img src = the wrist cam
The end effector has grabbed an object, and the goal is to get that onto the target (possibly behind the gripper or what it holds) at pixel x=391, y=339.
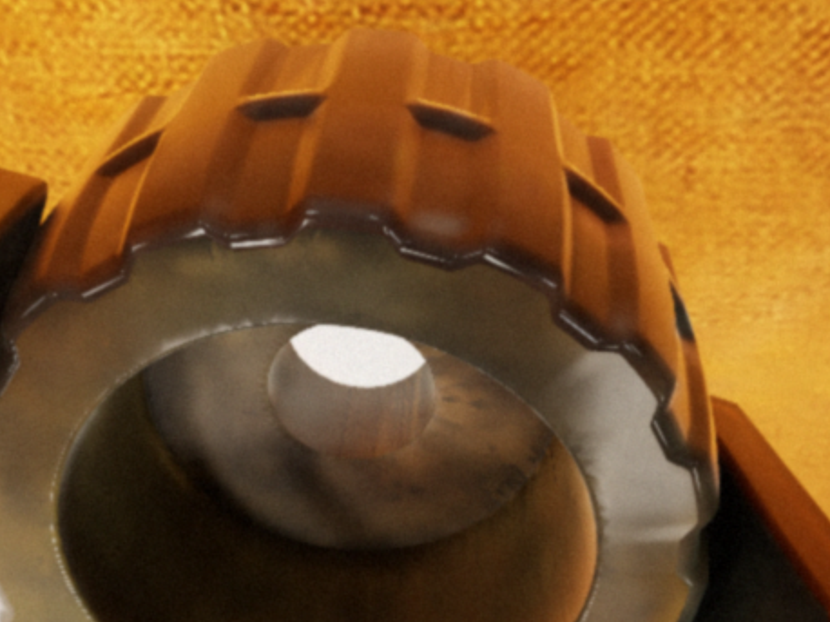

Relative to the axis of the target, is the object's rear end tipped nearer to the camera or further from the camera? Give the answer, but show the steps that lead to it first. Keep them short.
Leading end at (363, 319)
30 mm back along its center line: (327, 537)
If it were straight, that would be at (329, 560)
The difference has a component of 21.7 px nearer to the camera
At about 8.87 px/mm, that's 21.7 / 8.87 = 2.4 mm
Its rear end leans asin(2.4 / 30) = 5° that way, so its leading end points further from the camera
Answer: nearer

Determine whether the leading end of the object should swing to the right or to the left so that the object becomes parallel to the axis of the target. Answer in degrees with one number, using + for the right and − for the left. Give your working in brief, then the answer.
Leading end at (363, 319)
30 mm back along its center line: (327, 537)
If it were straight, that would be at (329, 560)
The difference has a component of 4.0 px to the left
At about 13.11 px/mm, that's 4.0 / 13.11 = 0.3 mm
Its rear end leans asin(0.3 / 30) = 1° that way, so its leading end points to the right
Answer: -1

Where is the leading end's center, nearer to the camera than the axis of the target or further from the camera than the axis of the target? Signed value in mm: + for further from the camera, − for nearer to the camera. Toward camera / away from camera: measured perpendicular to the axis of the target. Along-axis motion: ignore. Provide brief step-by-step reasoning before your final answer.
Leading end at (363, 319), target at (391, 339)
Gap along the axis ≈ 4.9 mm
Pushed straight on, it lands at (367, 290)
Its miss has a component of 46.3 px nearer to the camera
Scale that way ≈ 7.54 px/mm
Offset = 46.3 / 7.54 = 6.1 mm
Answer: -6.1

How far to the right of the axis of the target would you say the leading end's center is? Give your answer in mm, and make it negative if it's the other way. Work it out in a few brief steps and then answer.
Leading end at (363, 319), target at (391, 339)
Gap along the axis ≈ 4.9 mm
Pushed straight on, it lands at (367, 290)
Its miss has a component of 30.0 px to the left
Scale that way ≈ 9.51 px/mm
Offset = 30.0 / 9.51 = 3.2 mm
Answer: -3.2

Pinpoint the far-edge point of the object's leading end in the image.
(337, 545)

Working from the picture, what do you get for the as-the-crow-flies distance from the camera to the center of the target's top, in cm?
11.8 cm

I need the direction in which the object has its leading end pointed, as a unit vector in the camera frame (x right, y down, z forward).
[0.05, -0.46, 0.88]
